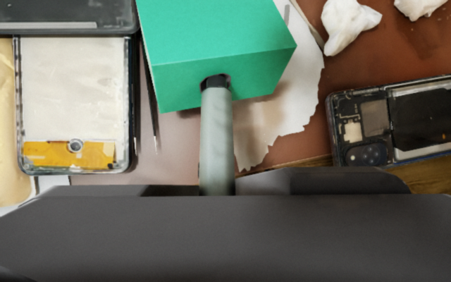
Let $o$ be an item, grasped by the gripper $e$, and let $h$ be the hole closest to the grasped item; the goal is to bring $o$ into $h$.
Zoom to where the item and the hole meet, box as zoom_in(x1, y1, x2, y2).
zoom_in(160, 50, 300, 190)
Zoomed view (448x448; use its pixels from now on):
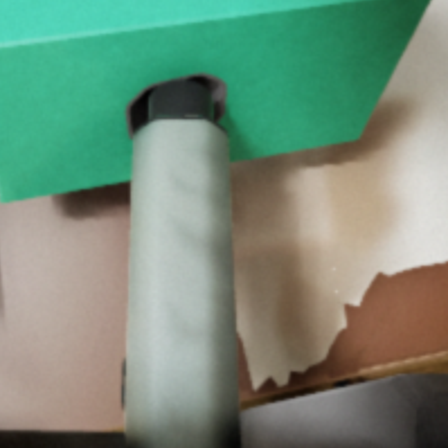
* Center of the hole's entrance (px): (176, 111)
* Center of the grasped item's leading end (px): (180, 98)
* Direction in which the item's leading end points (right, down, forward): [-0.02, -0.87, 0.49]
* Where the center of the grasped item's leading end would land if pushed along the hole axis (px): (178, 92)
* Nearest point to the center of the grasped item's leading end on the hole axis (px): (178, 117)
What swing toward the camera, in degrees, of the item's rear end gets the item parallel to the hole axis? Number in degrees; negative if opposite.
-9
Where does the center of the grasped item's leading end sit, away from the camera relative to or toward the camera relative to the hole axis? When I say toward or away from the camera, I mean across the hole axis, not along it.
Toward
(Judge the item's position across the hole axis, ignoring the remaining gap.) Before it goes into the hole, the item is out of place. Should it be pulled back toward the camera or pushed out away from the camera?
Pushed out
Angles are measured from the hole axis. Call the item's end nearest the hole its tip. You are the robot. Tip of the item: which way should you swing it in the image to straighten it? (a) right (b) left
b
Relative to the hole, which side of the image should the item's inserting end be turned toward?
Left
